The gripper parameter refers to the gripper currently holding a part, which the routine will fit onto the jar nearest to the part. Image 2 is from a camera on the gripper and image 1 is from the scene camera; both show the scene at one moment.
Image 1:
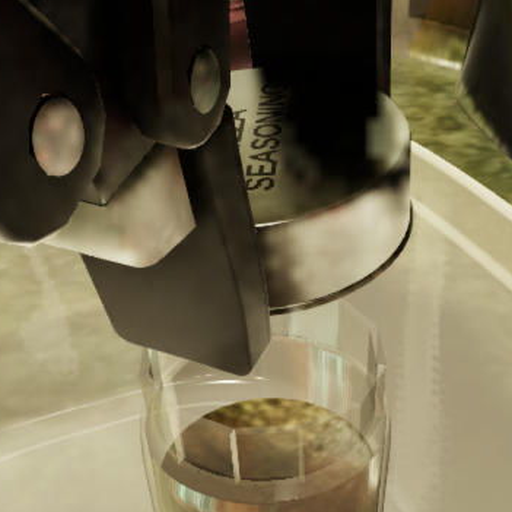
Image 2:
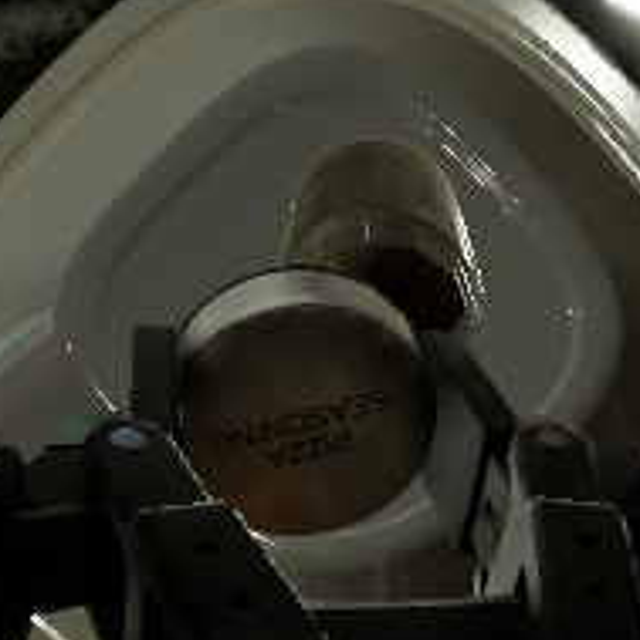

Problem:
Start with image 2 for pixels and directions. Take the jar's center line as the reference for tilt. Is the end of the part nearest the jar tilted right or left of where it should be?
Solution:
left
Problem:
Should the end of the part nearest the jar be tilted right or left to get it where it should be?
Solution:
right
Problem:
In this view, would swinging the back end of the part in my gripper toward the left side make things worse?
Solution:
No
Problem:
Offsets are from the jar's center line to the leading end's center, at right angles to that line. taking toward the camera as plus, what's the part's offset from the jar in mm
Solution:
-4.6 mm
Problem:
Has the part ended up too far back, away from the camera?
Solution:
Yes
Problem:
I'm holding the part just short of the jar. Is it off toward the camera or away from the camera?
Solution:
It's off away from the camera.
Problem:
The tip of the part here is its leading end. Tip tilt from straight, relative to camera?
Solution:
3.2° toward the camera.
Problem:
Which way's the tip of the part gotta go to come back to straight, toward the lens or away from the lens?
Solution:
Away
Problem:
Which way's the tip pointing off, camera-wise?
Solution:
Toward the camera.
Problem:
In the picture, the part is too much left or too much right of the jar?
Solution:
Too much left
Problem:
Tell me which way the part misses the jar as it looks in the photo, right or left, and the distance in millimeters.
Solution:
Left, 13.5 millimeters
